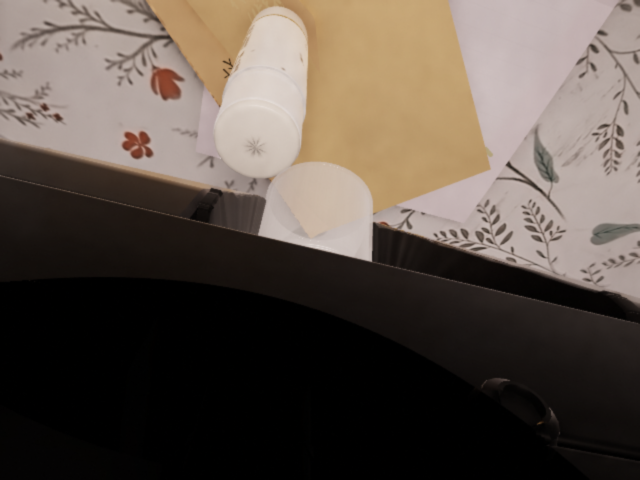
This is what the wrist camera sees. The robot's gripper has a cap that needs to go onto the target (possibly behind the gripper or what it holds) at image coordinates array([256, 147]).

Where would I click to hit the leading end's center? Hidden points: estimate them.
[319, 205]
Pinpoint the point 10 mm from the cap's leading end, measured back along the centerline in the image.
[315, 234]
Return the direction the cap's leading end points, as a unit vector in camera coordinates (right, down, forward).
[0.08, -0.73, 0.68]
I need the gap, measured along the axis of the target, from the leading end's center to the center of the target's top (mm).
15.5 mm
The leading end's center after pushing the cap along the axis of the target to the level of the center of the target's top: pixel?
[318, 170]
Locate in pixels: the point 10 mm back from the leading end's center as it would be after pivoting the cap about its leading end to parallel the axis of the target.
[319, 231]
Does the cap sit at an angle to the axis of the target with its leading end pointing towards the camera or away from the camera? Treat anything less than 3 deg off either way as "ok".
Towards
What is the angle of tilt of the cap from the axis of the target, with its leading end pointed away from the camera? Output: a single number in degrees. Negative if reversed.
-5
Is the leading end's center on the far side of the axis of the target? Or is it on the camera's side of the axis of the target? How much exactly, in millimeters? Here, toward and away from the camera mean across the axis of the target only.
Far side, 4.9 mm
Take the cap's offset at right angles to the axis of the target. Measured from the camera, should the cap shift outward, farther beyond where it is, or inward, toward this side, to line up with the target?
Inward
